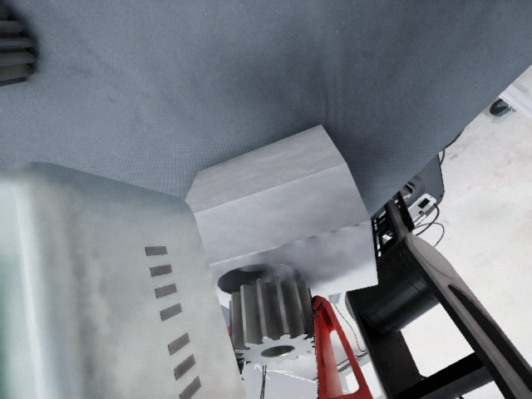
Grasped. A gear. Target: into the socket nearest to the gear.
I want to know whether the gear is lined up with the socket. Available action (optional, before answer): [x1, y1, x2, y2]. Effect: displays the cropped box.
[190, 230, 350, 390]
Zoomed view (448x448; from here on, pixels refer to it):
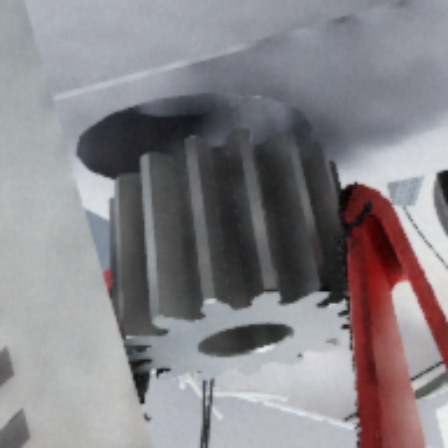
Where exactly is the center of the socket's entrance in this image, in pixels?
[195, 145]
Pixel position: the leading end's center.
[223, 187]
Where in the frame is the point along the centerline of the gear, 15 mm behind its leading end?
[236, 271]
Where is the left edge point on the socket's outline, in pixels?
[77, 157]
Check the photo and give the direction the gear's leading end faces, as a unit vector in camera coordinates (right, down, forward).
[-0.13, -0.69, 0.71]
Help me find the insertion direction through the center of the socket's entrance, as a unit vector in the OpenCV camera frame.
[-0.09, -0.77, 0.63]
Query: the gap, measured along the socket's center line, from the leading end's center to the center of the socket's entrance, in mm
6
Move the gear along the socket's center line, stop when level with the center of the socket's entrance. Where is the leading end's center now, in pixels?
[220, 155]
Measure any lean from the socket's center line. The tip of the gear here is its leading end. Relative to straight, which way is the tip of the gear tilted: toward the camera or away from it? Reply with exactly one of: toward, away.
away
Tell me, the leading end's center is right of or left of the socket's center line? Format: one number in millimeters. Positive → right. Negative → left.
+4
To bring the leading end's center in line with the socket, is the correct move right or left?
Left
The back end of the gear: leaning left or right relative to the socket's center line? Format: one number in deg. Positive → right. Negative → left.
+3
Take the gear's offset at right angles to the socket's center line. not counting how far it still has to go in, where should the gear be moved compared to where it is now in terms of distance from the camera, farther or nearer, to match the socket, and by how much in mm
nearer, 6 mm
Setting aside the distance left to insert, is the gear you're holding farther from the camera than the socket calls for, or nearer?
Farther
